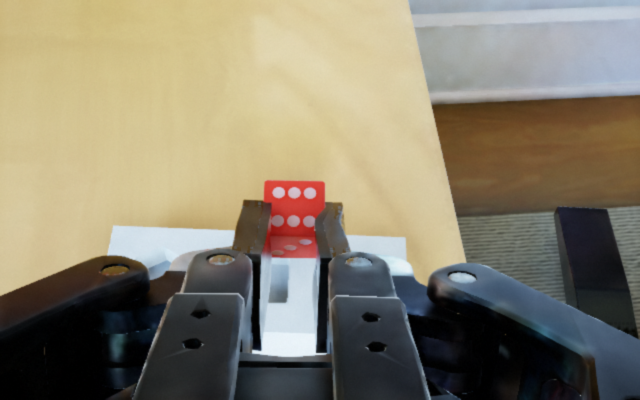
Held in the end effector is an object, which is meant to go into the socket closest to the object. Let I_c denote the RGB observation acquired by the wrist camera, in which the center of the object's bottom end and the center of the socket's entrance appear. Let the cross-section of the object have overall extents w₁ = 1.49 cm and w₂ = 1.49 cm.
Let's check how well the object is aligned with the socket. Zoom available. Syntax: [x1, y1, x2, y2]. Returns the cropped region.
[190, 180, 410, 400]
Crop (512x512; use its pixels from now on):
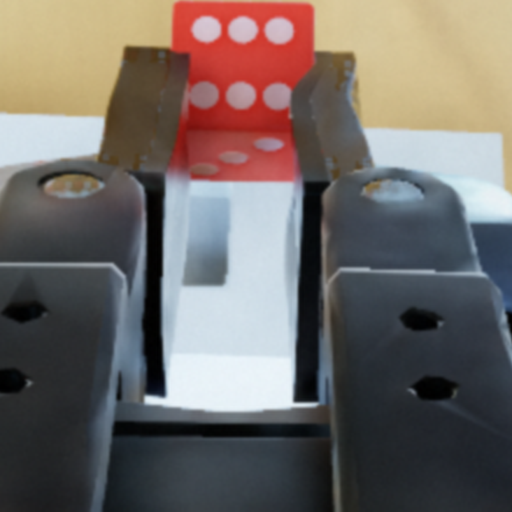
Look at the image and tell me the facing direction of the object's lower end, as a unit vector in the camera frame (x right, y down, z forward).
[-0.02, 0.45, 0.89]
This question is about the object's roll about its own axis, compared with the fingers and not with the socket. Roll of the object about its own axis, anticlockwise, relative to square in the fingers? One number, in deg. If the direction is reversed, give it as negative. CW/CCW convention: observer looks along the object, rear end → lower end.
0
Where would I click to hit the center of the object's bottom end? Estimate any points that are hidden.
[242, 121]
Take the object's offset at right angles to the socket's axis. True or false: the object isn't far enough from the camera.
True
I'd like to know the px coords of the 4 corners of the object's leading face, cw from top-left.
[178, 59], [310, 62], [309, 185], [172, 182]
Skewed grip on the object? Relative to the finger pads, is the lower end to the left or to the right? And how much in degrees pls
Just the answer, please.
0°
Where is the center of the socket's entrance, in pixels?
[161, 222]
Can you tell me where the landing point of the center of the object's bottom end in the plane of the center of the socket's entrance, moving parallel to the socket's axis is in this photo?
[241, 230]
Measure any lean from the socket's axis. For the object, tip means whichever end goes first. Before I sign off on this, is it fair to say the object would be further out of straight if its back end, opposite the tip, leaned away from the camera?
No
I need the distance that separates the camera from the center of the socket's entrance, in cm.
22.2 cm
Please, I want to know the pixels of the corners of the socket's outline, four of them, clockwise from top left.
[99, 160], [232, 165], [226, 287], [87, 282]
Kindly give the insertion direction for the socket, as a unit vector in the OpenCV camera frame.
[-0.03, 0.53, 0.85]
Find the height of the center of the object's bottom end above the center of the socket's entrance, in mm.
27.2 mm
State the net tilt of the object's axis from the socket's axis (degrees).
6°
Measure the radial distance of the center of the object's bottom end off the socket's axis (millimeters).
9.9 mm
